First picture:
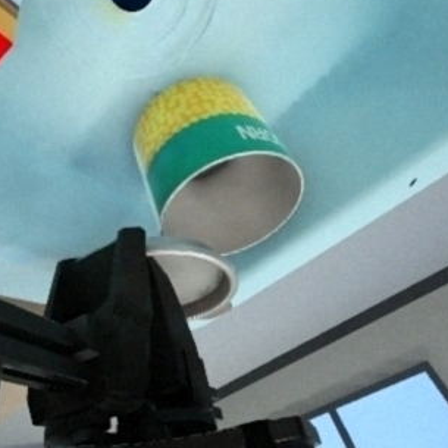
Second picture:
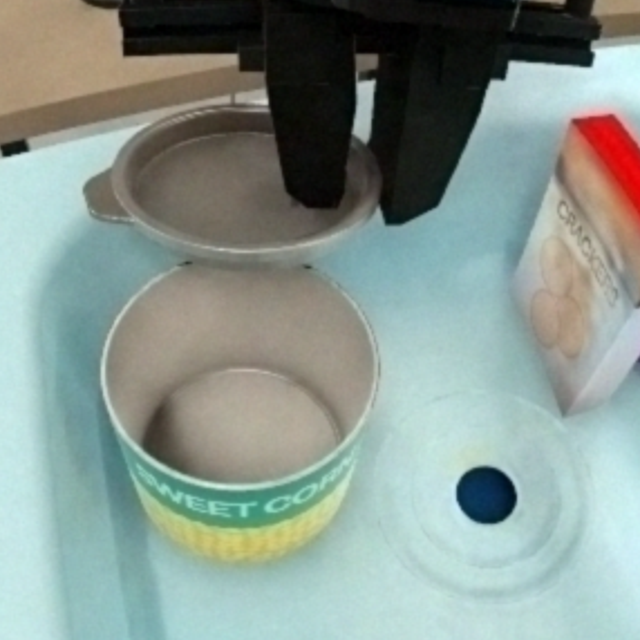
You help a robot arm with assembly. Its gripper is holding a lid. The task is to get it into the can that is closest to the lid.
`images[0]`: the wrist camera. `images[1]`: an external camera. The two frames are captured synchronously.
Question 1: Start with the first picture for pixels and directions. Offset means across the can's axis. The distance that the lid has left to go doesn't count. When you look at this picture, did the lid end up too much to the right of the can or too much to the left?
left
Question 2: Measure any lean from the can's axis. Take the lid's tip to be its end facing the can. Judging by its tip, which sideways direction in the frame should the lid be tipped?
Left
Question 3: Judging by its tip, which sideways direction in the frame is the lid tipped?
Right
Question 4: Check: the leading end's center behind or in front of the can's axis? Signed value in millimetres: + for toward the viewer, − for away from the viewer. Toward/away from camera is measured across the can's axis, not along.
-7.5
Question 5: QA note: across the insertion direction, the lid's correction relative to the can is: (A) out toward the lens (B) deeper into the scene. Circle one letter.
A
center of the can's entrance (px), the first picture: (232, 212)
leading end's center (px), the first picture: (156, 275)
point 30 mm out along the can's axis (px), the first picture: (264, 275)
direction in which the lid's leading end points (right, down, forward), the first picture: [-0.07, -0.77, 0.63]
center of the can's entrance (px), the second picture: (239, 357)
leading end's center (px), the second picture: (246, 196)
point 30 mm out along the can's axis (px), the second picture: (235, 266)
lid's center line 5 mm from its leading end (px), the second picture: (246, 178)
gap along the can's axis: 10.2 mm
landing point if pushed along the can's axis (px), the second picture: (247, 226)
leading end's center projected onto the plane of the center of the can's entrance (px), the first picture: (151, 254)
